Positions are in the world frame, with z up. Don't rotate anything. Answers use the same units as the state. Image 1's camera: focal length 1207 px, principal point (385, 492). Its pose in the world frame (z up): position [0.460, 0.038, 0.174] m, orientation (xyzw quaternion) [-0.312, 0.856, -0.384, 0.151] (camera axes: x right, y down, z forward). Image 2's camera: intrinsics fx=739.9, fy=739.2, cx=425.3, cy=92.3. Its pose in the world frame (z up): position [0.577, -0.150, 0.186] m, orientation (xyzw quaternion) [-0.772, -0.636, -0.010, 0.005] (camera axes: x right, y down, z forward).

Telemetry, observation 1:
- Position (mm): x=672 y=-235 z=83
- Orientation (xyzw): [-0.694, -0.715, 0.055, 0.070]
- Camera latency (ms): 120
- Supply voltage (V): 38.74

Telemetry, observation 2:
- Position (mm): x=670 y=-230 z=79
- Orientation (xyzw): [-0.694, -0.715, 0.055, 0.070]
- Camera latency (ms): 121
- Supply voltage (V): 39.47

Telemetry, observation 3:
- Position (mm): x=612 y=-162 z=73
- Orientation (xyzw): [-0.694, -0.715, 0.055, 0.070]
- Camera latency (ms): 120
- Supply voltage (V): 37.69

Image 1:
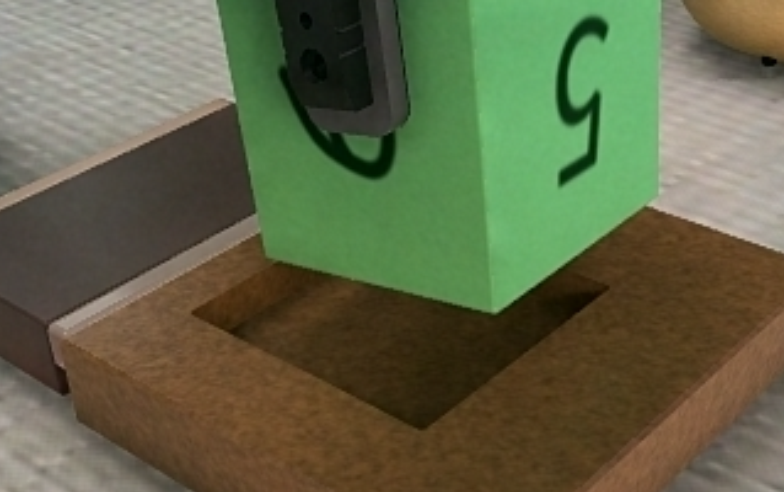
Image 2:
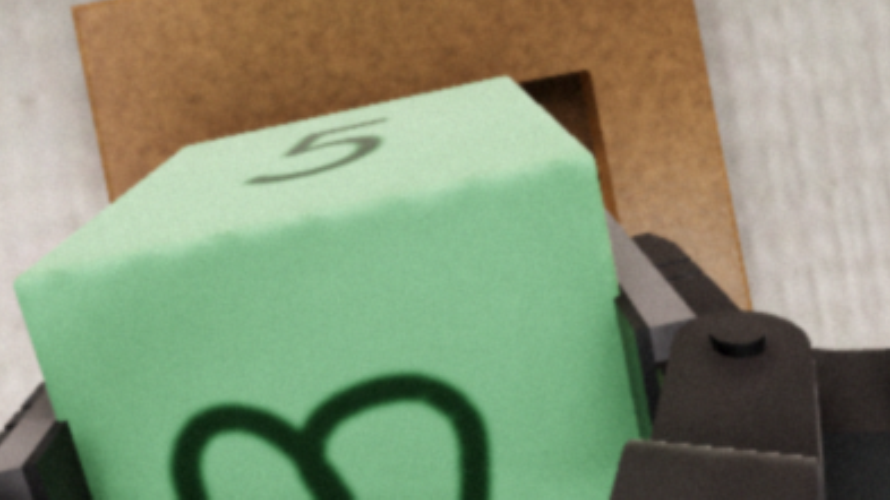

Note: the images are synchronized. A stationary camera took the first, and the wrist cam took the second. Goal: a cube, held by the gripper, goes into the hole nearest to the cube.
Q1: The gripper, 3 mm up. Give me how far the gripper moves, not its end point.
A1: x=0 y=0 z=3
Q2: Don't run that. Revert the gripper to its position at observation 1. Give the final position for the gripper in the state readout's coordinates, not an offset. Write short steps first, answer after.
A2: Now at x=612 y=-162 z=73
Move by x=60 y=-73 z=10
x: 612 + 60 = 672
y: -162 - 73 = -235
z: 73 + 10 = 83
=> x=672 y=-235 z=83
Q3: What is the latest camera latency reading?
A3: 120 ms
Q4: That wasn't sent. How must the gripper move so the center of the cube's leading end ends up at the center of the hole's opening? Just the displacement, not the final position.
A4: x=4 y=17 z=-12
